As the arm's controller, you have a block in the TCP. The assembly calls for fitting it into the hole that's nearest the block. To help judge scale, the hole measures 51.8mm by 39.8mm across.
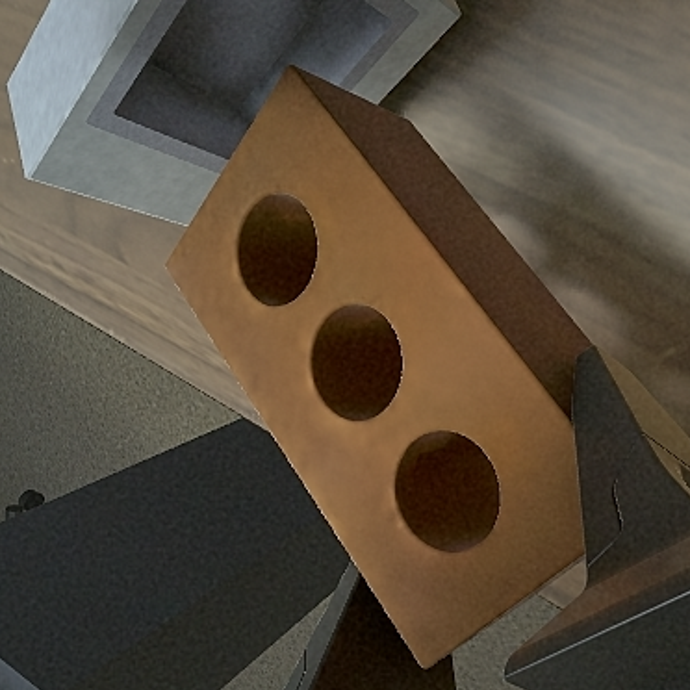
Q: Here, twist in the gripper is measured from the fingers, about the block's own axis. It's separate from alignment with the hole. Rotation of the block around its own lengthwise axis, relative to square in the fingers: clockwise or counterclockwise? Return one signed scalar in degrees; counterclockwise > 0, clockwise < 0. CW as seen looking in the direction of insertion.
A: -5
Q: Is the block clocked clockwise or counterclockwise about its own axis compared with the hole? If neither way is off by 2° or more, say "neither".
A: neither
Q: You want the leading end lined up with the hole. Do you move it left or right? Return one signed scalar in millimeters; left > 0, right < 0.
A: -1.4
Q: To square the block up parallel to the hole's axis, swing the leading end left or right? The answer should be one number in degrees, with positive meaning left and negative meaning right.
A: -15
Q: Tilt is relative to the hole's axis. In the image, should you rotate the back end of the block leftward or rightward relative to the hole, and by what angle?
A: Leftward, 15°
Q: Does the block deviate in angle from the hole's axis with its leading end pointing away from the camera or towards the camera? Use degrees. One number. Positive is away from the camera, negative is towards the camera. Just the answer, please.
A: -1
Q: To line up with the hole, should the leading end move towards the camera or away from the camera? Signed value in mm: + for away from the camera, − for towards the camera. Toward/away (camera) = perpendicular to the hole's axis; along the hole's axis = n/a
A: -4.8
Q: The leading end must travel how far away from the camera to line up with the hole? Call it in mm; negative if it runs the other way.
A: -4.8
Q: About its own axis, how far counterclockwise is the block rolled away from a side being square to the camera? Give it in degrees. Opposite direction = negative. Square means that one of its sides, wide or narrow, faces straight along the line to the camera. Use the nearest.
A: 27
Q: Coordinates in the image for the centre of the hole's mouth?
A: (254, 67)
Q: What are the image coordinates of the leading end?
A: (289, 190)
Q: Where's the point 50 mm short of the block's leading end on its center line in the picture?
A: (417, 367)
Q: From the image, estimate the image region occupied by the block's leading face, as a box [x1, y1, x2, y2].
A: [161, 60, 409, 280]
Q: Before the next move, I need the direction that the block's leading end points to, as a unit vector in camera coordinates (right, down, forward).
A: [-0.56, -0.79, 0.25]
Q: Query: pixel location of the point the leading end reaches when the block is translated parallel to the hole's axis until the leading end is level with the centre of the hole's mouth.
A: (254, 86)
